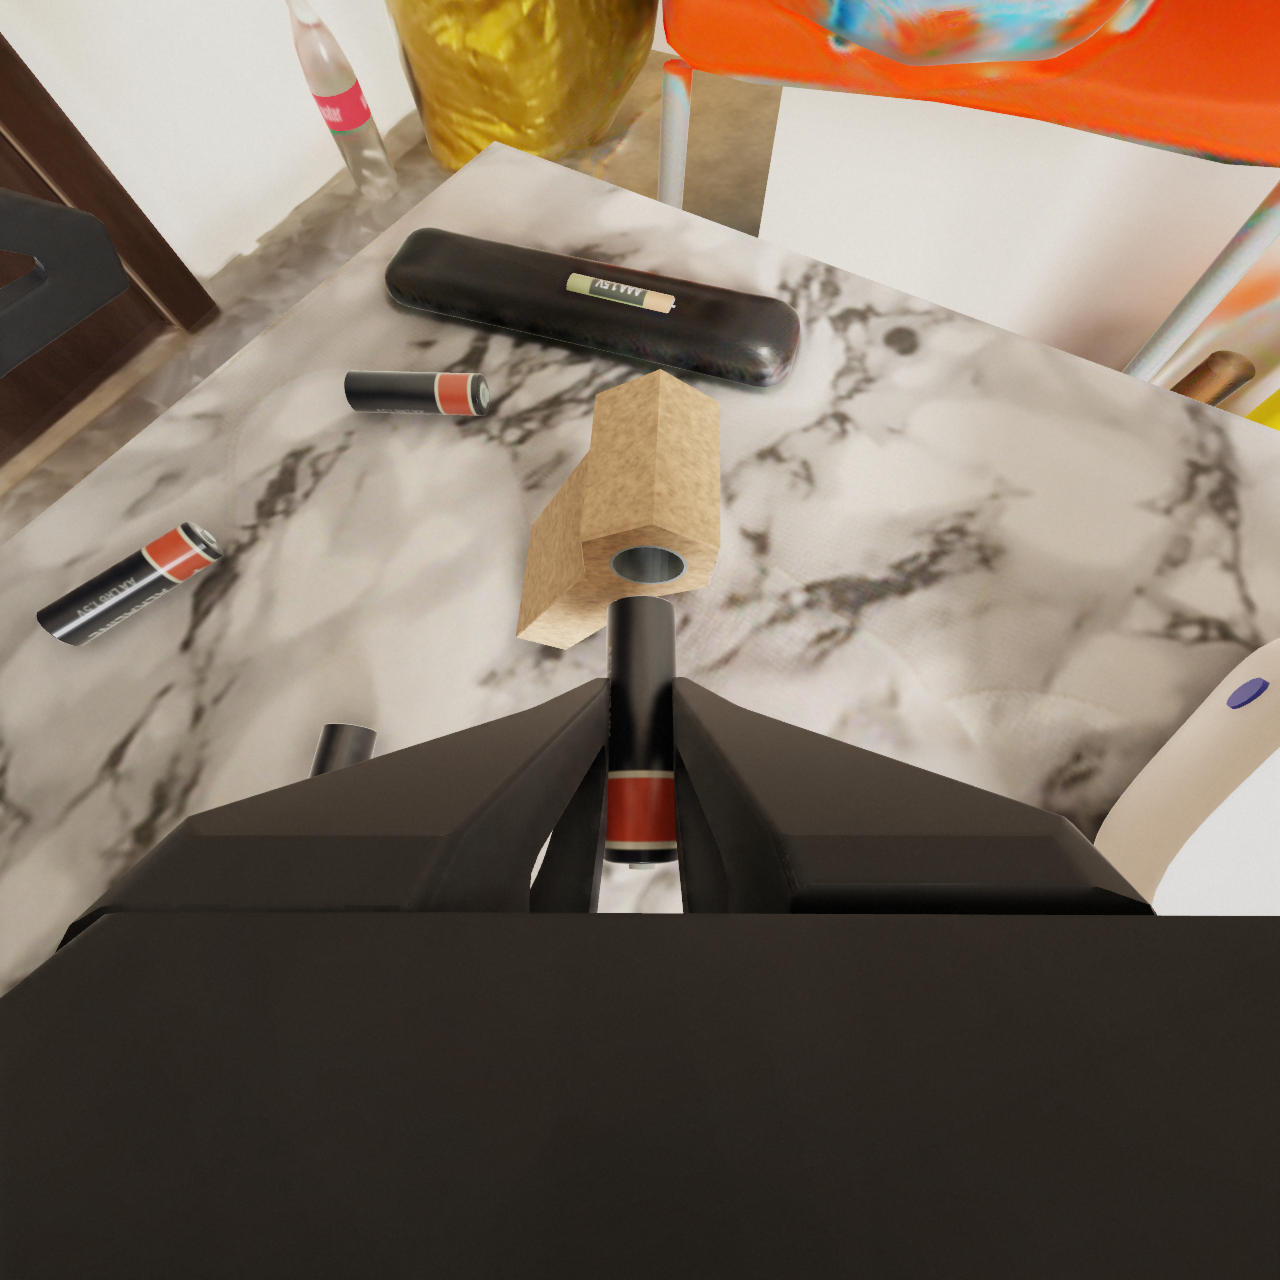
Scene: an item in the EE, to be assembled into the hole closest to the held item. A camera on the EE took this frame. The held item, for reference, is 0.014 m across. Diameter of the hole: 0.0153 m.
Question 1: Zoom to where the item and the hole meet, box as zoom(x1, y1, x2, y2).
zoom(350, 460, 810, 920)
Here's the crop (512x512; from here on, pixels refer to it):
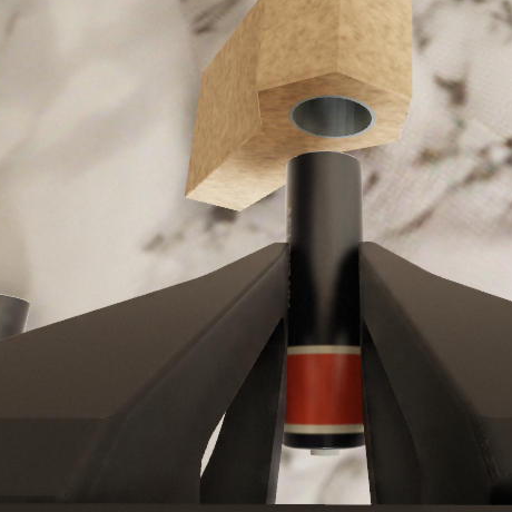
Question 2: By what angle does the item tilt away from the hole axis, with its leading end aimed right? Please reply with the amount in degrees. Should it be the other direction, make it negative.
-3
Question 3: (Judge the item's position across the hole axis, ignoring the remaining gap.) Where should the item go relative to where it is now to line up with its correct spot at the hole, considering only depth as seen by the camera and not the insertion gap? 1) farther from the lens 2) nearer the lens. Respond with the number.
1
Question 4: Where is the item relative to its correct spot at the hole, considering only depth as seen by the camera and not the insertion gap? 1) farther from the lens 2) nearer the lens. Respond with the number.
2
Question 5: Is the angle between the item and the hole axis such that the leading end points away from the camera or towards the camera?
towards
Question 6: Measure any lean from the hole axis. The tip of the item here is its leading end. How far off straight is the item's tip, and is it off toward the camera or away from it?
4°, toward the camera
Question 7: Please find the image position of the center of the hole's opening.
[332, 118]
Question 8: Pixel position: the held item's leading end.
[323, 163]
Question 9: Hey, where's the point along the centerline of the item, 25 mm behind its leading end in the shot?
[324, 298]
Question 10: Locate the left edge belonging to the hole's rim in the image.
[292, 116]
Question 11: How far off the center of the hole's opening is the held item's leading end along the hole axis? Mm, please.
10.2 mm
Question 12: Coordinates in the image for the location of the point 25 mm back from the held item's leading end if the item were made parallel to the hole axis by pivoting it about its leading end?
[316, 296]
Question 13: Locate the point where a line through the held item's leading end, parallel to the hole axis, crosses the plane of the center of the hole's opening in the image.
[326, 115]
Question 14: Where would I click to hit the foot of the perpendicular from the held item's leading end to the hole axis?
[329, 166]
